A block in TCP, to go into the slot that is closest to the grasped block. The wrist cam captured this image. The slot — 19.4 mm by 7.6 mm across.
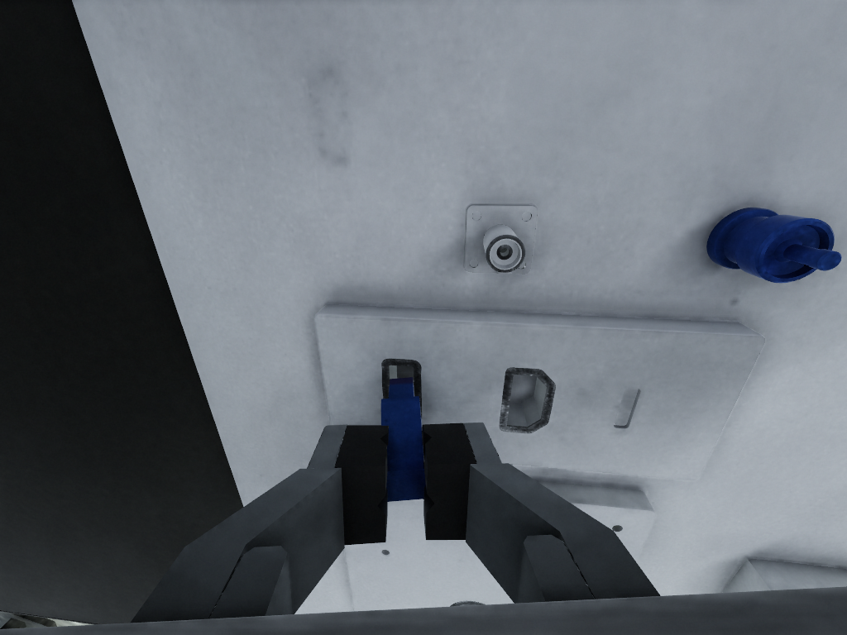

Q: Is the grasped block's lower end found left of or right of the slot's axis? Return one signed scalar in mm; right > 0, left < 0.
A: 1.4
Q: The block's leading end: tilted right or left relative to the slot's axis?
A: Left
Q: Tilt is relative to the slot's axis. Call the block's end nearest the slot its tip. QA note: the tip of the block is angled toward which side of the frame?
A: Left
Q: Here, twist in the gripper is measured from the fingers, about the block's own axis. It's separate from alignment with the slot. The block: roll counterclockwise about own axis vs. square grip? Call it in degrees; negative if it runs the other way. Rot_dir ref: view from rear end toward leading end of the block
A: 6
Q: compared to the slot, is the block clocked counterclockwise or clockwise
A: counterclockwise
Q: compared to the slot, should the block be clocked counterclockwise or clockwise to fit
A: clockwise
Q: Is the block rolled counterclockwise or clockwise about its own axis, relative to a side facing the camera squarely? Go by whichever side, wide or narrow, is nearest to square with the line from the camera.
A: Counterclockwise
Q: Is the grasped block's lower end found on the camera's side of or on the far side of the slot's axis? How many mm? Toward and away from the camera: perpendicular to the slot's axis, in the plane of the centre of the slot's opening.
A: 0.5 mm to the camera's side
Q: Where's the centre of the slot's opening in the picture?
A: (401, 392)
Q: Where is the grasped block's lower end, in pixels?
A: (404, 402)
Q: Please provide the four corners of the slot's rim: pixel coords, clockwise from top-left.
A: (388, 365), (413, 366), (414, 418), (391, 417)
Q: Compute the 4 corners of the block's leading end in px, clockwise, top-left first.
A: (389, 378), (412, 376), (417, 425), (396, 427)
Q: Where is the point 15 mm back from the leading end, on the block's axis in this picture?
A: (404, 443)
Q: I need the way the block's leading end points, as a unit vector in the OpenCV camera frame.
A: [-0.06, -0.44, 0.90]
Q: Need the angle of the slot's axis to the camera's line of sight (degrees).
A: 39
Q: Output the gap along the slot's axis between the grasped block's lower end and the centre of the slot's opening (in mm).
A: 4.8
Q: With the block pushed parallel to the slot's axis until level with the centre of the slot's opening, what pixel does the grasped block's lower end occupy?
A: (406, 392)
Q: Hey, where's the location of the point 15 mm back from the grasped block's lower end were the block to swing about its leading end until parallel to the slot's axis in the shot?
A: (394, 441)
